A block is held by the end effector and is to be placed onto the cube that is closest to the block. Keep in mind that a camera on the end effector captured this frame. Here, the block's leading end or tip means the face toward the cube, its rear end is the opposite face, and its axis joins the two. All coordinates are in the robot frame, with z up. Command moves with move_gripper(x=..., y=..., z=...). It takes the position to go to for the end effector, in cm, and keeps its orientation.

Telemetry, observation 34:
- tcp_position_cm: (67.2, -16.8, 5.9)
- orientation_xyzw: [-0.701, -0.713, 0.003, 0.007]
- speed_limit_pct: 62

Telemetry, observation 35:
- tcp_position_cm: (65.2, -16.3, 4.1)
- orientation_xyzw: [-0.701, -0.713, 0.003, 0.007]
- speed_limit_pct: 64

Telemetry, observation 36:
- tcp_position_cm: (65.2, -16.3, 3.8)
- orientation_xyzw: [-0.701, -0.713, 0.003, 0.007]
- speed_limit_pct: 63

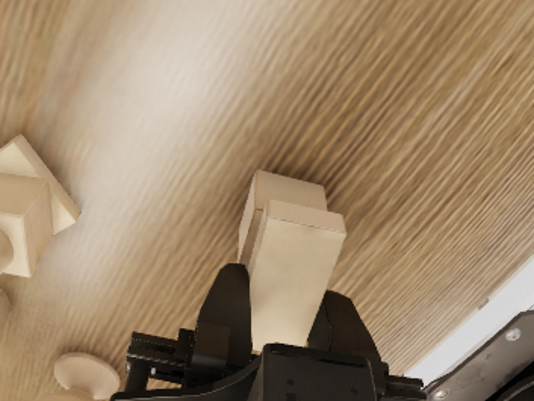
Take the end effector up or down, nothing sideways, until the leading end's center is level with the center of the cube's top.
move_gripper(x=65.2, y=-16.3, z=3.5)
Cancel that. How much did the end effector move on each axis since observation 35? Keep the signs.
(0.0, 0.0, -0.3)
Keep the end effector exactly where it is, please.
move_gripper(x=65.2, y=-16.3, z=3.8)
